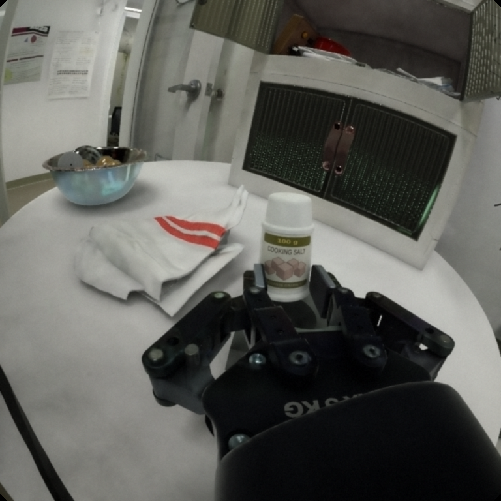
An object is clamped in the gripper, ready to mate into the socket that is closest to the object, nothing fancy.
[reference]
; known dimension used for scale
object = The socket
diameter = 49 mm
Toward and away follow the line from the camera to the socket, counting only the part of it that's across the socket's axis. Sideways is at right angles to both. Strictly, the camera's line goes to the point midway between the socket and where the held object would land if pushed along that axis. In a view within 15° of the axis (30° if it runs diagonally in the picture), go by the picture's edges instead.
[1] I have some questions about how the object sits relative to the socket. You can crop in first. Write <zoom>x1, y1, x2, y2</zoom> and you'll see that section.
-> <zoom>190, 160, 420, 390</zoom>
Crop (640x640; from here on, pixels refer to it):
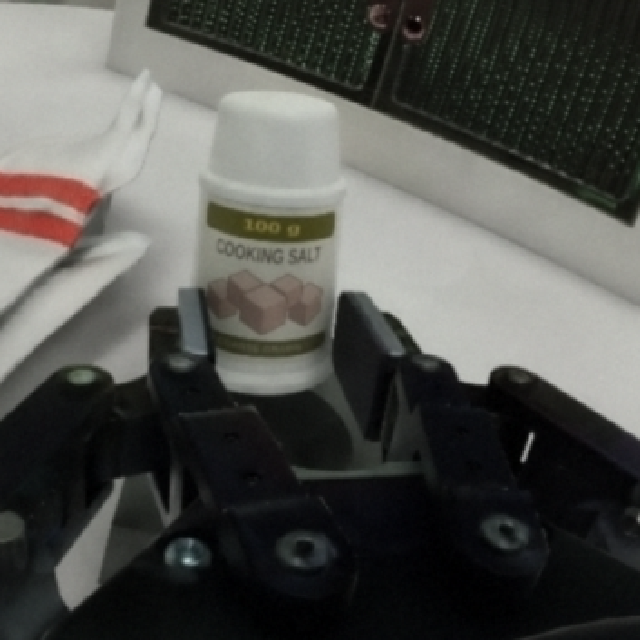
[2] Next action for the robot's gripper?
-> Tilt the object's top 12 deg right and 7 deg toward the camera, pivoting on its bottom. Shift the object 12.2 mm right and 7.2 mm toward the camera. Then push it straight in.
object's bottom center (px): [256, 353]
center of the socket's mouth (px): [272, 430]
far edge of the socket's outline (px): [289, 380]
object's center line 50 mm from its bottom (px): [272, 177]
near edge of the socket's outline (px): [251, 490]
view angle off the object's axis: 61 deg
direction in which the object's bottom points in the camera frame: [-0.04, 0.93, 0.36]
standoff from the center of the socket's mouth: 18.3 mm
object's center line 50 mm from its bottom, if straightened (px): [309, 193]
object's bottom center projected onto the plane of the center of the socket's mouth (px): [239, 400]
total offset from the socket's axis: 14.2 mm
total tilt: 13 deg
